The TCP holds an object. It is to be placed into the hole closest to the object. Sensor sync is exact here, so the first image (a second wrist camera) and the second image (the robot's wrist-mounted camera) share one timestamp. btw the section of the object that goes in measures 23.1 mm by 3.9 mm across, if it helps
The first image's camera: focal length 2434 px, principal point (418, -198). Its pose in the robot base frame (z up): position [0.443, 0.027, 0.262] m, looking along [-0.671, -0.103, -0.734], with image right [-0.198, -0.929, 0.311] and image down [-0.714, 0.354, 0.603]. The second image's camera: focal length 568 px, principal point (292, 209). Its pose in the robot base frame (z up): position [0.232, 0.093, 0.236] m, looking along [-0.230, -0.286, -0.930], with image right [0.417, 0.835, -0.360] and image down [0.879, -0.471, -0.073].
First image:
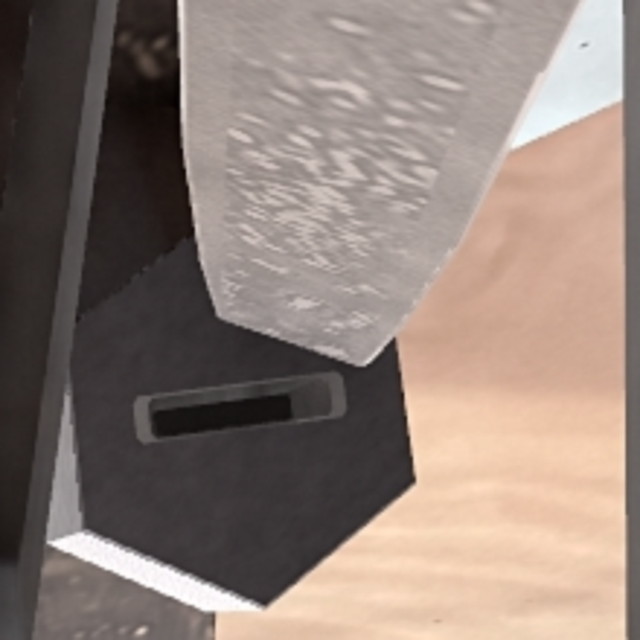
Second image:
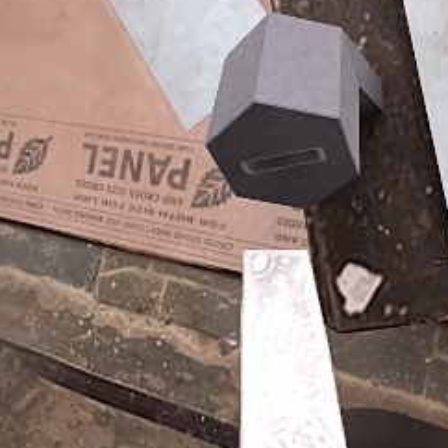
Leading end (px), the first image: (293, 330)
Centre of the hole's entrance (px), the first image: (241, 406)
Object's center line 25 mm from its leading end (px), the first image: (302, 290)
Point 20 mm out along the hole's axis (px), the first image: (268, 393)
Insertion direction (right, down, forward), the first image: [-0.24, 0.31, 0.92]
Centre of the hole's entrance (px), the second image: (282, 161)
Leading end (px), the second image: (275, 252)
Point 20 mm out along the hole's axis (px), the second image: (277, 208)
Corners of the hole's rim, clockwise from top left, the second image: (245, 162), (316, 148), (321, 159), (251, 172)
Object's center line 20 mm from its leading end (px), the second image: (281, 312)
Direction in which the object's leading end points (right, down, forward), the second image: [-0.10, -0.79, 0.61]
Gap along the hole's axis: 31.8 mm
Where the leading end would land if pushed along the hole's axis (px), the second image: (284, 174)
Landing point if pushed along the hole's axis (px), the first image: (248, 357)
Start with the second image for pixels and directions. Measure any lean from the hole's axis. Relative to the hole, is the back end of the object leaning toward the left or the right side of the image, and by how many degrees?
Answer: Toward the right side, 10 degrees
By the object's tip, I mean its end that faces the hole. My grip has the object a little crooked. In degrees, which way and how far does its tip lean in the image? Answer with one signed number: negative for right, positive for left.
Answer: 10°
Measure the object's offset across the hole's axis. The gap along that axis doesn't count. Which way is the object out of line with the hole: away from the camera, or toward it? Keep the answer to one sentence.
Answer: It is out of line away from the camera.
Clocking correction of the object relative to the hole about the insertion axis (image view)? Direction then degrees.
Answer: CCW 27 deg
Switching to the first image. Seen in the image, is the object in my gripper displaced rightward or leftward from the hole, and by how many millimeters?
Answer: Rightward, 0.8 mm
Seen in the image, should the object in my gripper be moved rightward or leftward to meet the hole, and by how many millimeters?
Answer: Leftward, 0.8 mm
